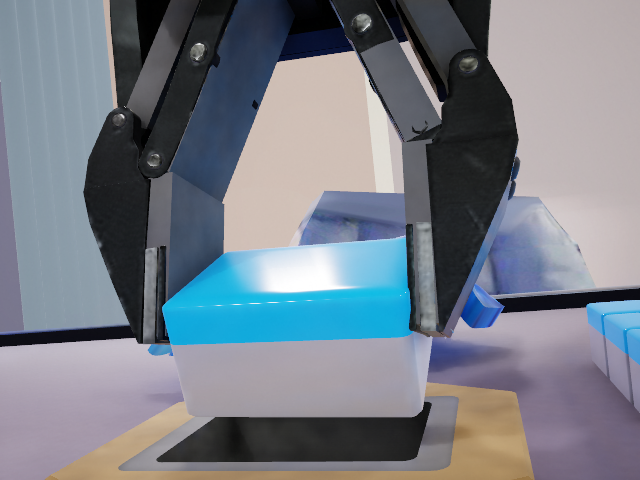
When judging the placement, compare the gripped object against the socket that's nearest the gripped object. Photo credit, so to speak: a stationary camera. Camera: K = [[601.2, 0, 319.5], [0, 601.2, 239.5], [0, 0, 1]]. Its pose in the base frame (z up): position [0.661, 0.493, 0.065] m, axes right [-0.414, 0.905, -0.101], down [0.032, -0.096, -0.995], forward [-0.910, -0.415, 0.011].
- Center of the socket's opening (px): [304, 429]
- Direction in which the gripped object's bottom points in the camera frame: [0.15, 0.95, 0.27]
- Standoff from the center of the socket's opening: 12 mm
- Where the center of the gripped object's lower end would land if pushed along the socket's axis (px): [323, 425]
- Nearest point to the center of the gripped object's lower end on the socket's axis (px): [299, 378]
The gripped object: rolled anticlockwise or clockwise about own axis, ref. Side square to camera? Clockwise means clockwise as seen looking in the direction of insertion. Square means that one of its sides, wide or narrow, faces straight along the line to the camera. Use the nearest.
Clockwise
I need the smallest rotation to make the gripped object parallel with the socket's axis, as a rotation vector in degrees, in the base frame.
[4, -16, 0]
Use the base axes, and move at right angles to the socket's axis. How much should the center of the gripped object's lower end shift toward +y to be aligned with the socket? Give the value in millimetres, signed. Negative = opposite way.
-3
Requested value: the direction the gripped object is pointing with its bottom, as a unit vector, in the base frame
[-0.28, -0.07, -0.96]
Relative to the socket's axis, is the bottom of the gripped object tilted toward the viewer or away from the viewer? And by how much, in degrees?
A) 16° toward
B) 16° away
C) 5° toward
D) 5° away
B
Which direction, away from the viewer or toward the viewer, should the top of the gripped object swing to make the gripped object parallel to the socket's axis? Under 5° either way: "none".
Away
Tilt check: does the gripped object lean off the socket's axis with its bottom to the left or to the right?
Right
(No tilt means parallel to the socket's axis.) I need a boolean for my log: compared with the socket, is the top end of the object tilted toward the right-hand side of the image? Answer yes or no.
no
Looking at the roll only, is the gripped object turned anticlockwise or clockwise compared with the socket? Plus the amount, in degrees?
1° clockwise
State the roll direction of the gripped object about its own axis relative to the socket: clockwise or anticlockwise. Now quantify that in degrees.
1° clockwise
